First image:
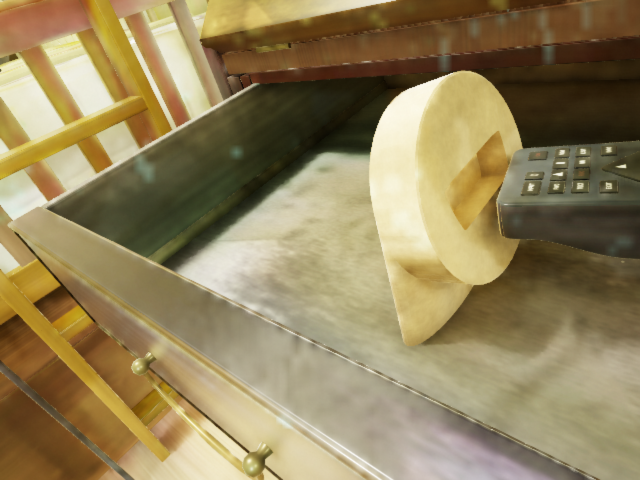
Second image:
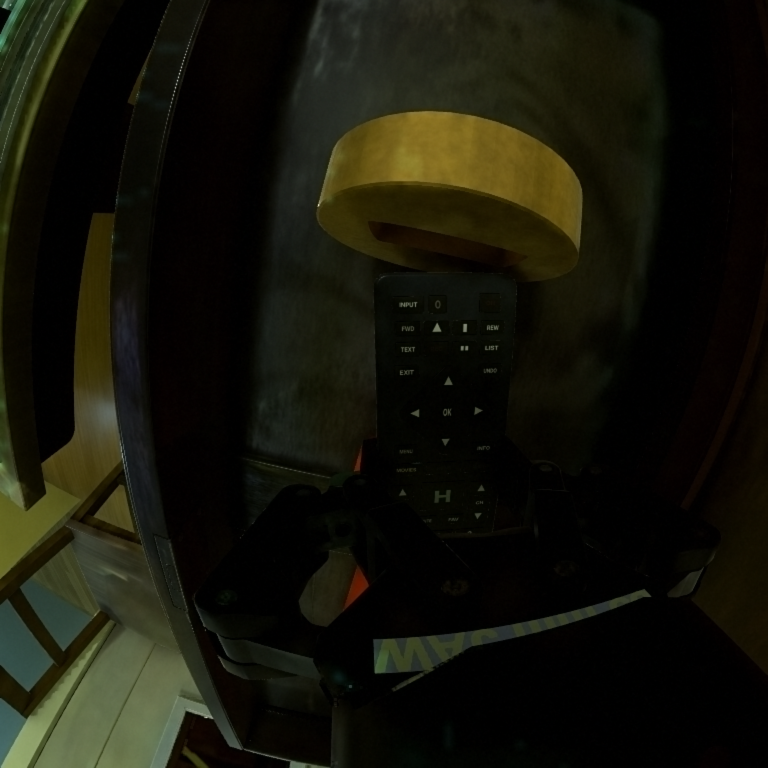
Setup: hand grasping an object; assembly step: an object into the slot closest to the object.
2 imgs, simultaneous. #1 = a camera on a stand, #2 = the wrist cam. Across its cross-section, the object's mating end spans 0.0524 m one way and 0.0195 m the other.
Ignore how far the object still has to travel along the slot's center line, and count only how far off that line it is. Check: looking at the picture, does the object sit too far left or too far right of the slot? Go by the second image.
Too far right

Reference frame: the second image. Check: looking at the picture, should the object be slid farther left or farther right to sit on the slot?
Farther left

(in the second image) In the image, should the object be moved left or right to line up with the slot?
Left

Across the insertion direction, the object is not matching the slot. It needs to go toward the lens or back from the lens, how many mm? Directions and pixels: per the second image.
Toward the lens, 9.2 mm.

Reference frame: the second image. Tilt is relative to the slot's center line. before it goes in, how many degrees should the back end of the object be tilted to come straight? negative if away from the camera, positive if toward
+13.1°

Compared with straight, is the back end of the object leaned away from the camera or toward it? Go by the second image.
Away from the camera

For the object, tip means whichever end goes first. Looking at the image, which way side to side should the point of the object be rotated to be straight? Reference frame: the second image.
Right

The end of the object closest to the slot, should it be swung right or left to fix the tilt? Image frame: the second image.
It should be swung right.
